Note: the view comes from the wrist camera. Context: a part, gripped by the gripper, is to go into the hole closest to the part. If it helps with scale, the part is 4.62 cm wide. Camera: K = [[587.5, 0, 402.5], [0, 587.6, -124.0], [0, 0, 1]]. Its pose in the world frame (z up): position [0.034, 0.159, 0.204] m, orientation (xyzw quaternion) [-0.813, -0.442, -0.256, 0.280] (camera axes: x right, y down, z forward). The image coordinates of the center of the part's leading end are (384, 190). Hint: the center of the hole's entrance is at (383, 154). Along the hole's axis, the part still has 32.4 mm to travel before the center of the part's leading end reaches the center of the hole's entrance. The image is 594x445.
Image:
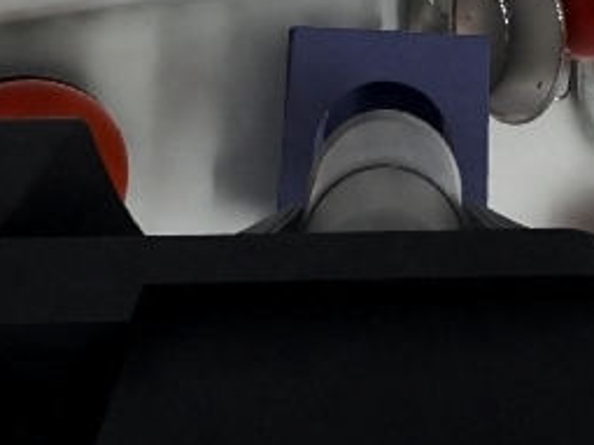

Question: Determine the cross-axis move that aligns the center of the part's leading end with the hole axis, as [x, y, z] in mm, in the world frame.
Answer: [-3.0, 2.1, 0.0]
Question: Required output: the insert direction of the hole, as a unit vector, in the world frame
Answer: [0.36, 0.53, -0.77]
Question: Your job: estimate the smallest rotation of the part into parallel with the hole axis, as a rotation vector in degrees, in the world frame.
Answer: [-1, 0, -1]
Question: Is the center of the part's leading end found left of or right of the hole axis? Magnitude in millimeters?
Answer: 0 mm
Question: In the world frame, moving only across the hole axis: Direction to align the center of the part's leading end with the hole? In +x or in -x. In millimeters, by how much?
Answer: 3 mm -x
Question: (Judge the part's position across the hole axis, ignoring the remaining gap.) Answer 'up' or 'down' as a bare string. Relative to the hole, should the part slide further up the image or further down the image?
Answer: up
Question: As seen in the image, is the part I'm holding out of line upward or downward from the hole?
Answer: downward
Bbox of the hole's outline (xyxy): [313, 80, 453, 233]
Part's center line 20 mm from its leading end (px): (384, 211)
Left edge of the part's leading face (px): (308, 190)
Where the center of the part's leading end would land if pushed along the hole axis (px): (384, 165)
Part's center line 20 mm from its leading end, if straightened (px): (385, 209)
